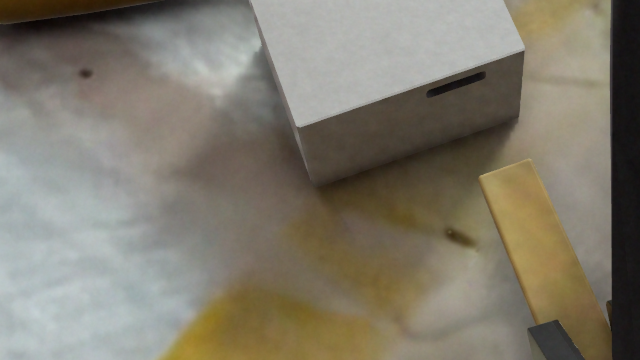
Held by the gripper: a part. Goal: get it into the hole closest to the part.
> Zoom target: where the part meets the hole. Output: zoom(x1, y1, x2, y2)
zoom(280, 0, 640, 360)
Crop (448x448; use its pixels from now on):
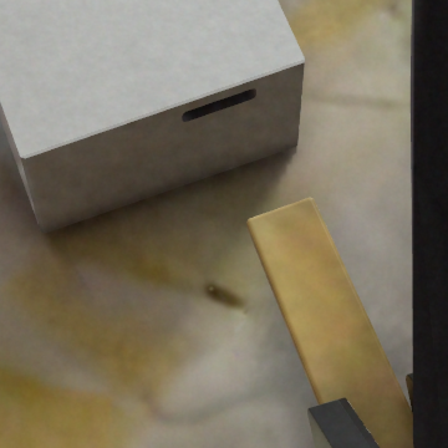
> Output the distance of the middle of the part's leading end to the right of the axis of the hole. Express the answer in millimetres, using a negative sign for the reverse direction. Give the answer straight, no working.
2.4
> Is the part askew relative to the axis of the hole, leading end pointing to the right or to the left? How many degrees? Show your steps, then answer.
Leading end at (278, 209)
30 mm back along its center line: (339, 350)
If it were straight, that would be at (341, 353)
The difference has a component of 0.2 px to the left
At about 5.7 px/mm, that's 0.2 / 5.7 = 0.0 mm
Its tail end leans asin(0.0 / 30) = 0° that way
Answer: 0°
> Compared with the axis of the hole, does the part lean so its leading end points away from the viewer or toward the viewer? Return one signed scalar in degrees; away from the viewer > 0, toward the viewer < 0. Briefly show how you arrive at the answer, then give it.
If it were straight, the part would be seen about 68° from end-on
It's seen about 64° from end-on
Its tail end leans 68 - 64 = 4° toward the viewer, so its leading end points away from the viewer
Answer: 4
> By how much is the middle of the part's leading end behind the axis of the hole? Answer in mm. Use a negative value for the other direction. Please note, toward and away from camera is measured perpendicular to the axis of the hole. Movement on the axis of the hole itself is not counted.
5.3
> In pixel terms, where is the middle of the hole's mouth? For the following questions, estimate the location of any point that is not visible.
(219, 105)
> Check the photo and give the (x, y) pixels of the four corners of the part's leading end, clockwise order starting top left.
(244, 216), (313, 194), (312, 202), (244, 224)
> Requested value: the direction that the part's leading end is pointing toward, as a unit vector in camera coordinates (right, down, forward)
[-0.29, -0.83, 0.47]
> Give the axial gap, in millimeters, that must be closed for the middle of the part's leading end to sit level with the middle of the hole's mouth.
22.0 mm
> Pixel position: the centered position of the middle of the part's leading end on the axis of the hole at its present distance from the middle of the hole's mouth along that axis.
(262, 205)
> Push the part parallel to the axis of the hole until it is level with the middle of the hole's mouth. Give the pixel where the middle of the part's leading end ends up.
(235, 111)
